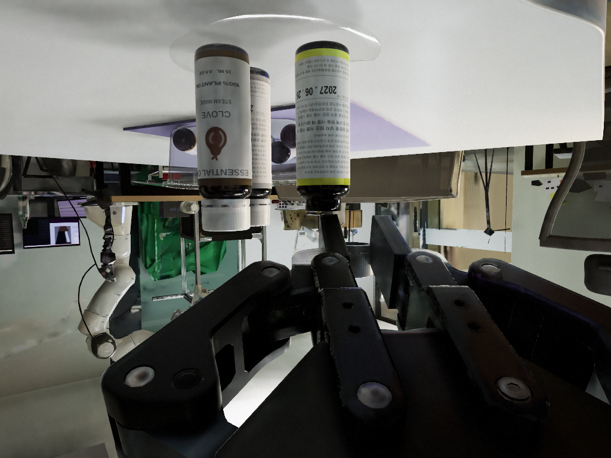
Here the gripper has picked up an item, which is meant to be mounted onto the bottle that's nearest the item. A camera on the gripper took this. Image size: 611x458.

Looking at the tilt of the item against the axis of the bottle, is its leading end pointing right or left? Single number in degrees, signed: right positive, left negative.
1
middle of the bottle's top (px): [323, 210]
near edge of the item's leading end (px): [350, 245]
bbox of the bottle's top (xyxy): [305, 210, 341, 211]
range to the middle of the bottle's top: 18.2 cm
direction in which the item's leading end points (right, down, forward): [0.01, -1.00, -0.05]
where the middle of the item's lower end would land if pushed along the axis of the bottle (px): [349, 210]
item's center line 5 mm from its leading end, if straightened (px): [350, 254]
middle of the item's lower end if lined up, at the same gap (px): [323, 243]
